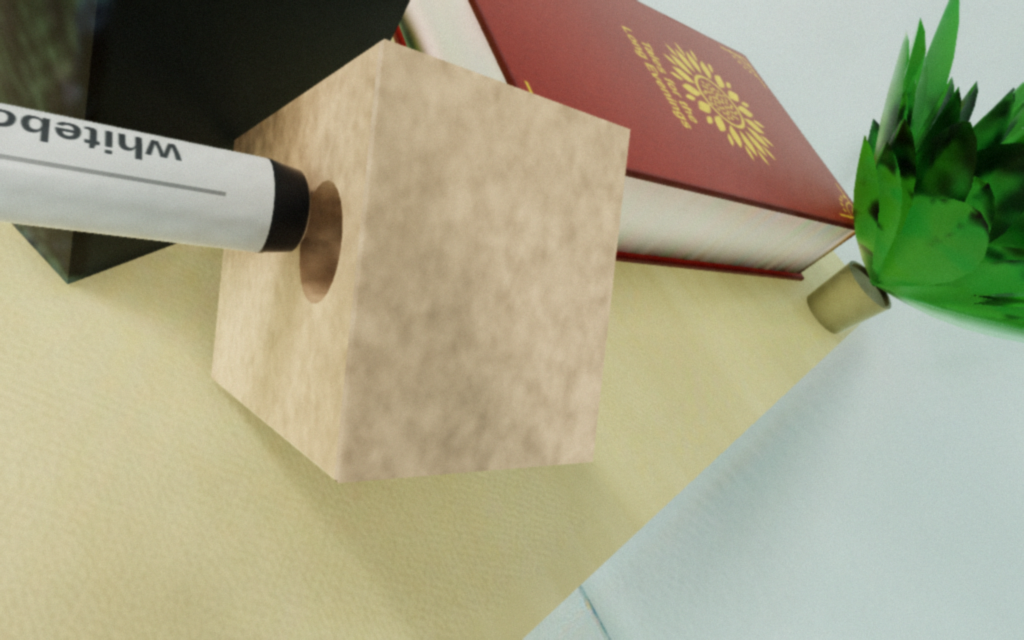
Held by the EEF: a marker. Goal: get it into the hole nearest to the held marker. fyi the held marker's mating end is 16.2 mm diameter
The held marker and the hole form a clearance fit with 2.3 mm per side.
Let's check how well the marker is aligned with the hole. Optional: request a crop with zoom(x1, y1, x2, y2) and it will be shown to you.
zoom(40, 30, 440, 430)
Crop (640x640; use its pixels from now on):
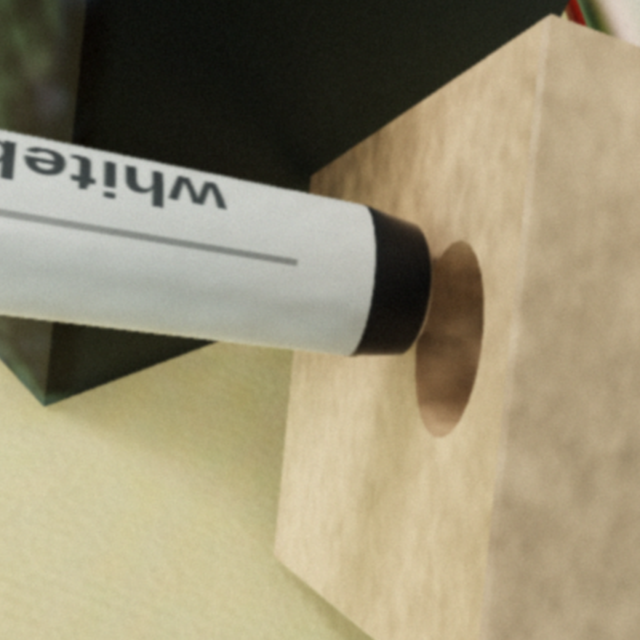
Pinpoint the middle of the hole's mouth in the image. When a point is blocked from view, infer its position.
(447, 339)
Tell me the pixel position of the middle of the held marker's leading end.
(414, 291)
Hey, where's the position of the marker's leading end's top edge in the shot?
(422, 224)
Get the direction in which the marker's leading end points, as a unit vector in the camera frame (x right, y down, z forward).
[0.80, 0.06, 0.60]
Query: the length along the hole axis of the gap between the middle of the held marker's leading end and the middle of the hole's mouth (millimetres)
1 mm
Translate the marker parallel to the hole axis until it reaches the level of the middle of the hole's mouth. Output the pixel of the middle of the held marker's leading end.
(427, 293)
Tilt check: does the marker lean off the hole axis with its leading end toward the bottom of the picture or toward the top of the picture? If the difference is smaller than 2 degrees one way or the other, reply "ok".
ok
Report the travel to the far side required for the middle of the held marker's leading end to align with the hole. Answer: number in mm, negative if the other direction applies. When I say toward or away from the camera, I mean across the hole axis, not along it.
-9
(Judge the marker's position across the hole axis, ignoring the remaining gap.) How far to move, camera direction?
9 mm toward the camera.
